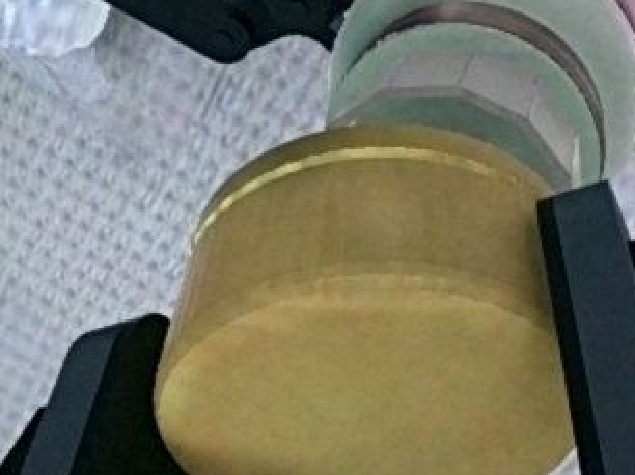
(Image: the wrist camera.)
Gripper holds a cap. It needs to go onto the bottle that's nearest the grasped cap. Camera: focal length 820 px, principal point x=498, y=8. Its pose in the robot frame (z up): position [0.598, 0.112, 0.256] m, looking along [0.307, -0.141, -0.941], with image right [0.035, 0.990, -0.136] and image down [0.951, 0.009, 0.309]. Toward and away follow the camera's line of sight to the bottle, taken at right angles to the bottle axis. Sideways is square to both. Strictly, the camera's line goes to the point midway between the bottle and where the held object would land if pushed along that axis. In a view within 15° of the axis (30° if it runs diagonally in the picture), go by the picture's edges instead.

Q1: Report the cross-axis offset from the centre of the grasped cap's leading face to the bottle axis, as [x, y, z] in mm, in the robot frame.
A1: [2.0, 2.7, 0.0]
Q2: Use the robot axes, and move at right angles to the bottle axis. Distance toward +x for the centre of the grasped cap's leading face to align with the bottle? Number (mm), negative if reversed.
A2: 2.0
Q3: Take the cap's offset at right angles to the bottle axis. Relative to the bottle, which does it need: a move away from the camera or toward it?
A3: away
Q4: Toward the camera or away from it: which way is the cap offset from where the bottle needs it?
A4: Toward
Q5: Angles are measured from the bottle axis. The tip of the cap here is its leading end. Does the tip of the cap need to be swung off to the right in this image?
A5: Yes.
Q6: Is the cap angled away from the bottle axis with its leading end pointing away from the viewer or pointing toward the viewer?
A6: toward
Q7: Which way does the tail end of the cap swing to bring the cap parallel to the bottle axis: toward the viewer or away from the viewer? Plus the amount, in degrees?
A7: 10 deg toward
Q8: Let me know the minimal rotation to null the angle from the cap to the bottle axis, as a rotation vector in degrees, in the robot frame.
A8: [11, -16, 0]
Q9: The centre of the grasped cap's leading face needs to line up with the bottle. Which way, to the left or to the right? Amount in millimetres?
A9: 3.3 mm right
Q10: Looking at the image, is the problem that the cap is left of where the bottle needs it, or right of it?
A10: It's left of it.
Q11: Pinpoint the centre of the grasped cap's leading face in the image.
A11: x=387, y=263
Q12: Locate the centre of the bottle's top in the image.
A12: x=438, y=213
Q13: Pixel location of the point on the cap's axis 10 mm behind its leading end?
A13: x=383, y=347
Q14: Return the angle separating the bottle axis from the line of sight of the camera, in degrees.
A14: 34
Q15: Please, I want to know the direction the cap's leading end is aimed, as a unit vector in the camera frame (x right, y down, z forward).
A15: [-0.07, -0.55, 0.83]
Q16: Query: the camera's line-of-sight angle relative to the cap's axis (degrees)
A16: 51
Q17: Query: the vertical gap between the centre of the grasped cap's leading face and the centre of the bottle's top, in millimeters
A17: 13.1
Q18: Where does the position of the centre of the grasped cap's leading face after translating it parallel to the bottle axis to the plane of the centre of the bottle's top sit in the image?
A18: x=416, y=198
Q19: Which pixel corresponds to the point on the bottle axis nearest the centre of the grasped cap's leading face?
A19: x=413, y=280
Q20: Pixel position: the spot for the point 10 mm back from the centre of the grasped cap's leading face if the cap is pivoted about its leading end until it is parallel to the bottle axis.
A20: x=359, y=326
